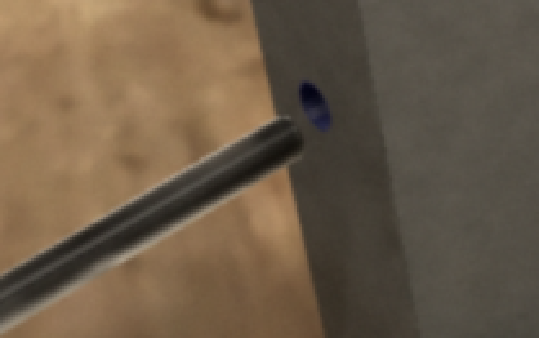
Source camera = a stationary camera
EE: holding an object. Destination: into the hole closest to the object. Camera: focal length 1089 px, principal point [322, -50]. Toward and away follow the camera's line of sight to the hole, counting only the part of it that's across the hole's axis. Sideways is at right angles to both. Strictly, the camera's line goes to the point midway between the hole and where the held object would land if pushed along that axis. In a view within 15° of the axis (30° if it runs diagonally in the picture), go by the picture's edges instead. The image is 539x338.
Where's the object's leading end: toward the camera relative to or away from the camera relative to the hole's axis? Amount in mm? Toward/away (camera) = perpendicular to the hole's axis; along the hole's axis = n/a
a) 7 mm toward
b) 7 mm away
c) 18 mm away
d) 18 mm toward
a

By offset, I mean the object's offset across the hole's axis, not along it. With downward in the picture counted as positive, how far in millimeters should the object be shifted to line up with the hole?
-2 mm

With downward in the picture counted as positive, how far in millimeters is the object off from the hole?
+2 mm

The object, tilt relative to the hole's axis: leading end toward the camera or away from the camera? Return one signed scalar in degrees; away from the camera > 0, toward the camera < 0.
-11

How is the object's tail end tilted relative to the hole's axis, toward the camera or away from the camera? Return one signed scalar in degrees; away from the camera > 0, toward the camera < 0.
11

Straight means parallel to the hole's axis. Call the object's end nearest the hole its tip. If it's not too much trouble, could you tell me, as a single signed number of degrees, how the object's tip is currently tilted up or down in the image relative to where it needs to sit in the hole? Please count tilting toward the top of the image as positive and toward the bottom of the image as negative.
+3°

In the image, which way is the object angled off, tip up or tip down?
Tip up
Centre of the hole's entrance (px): [314, 106]
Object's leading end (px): [295, 133]
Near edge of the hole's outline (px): [324, 100]
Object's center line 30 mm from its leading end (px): [103, 244]
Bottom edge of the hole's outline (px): [326, 129]
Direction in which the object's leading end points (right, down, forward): [0.84, -0.44, 0.33]
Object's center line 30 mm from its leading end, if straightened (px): [104, 231]
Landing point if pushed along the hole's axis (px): [340, 110]
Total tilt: 11°
